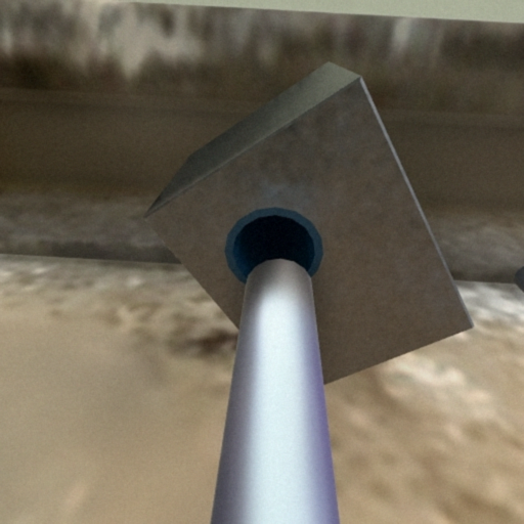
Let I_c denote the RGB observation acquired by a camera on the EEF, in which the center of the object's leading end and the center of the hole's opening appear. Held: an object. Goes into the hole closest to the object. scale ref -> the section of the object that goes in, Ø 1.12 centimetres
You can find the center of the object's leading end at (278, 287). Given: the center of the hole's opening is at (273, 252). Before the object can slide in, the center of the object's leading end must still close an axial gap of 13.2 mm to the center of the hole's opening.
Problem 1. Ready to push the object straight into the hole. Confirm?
Yes. It's lined up and straight, so guide it straight in.
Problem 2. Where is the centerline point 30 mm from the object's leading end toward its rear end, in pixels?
(276, 456)
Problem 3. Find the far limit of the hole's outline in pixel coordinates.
(273, 286)
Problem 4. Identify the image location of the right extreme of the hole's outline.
(315, 253)
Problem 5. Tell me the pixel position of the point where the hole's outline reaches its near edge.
(274, 214)
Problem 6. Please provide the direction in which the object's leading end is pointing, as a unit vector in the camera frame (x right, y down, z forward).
[0.05, -0.52, 0.86]
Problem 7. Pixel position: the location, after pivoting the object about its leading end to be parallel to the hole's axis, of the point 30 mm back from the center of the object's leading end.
(278, 456)
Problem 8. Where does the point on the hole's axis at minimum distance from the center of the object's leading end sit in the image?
(272, 290)
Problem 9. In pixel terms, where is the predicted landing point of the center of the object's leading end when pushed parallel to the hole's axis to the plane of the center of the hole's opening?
(278, 249)
